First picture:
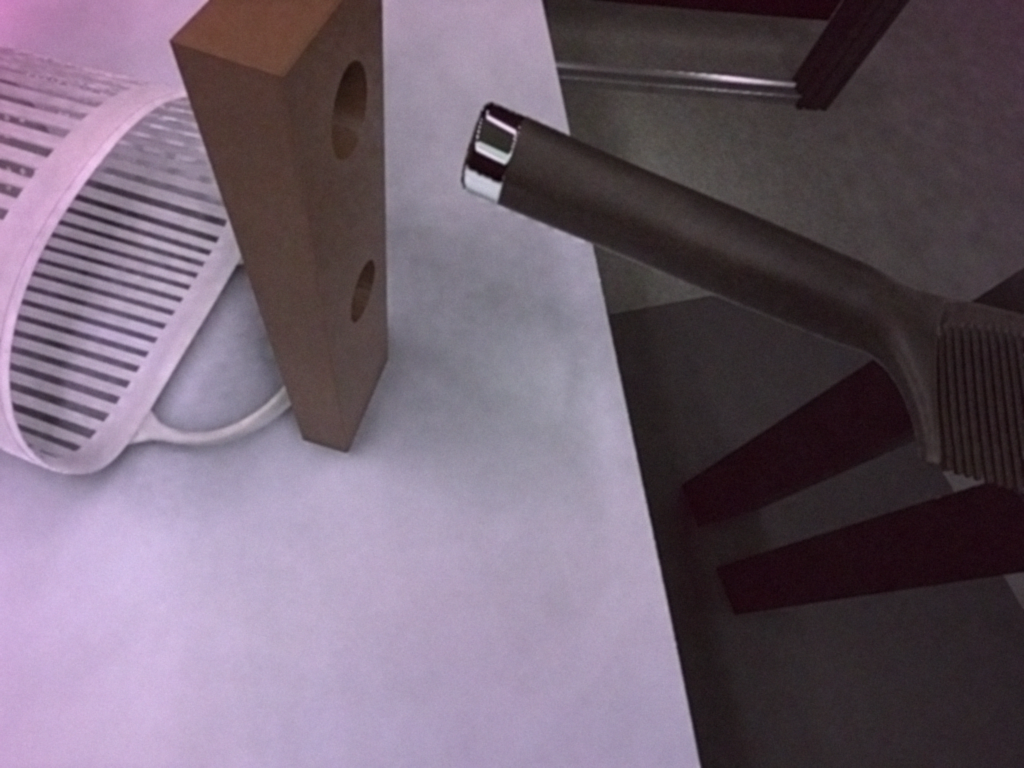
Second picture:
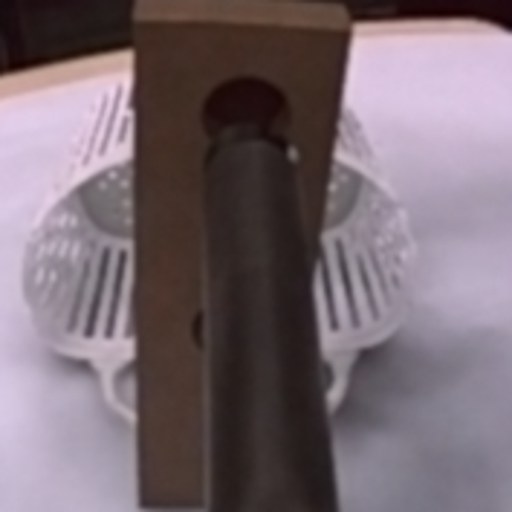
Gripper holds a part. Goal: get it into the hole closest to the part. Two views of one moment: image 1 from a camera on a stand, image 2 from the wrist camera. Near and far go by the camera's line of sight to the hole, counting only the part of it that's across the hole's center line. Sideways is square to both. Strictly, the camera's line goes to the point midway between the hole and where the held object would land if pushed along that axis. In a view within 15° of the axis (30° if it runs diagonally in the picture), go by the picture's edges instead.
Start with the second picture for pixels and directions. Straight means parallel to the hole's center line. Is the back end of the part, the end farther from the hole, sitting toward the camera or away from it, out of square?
Away from it
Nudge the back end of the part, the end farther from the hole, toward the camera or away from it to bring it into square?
Toward the camera
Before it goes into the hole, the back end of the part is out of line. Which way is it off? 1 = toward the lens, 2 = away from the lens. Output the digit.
2
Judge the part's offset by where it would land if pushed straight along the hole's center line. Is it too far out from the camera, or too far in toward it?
Too far in toward the camera, 2 mm.
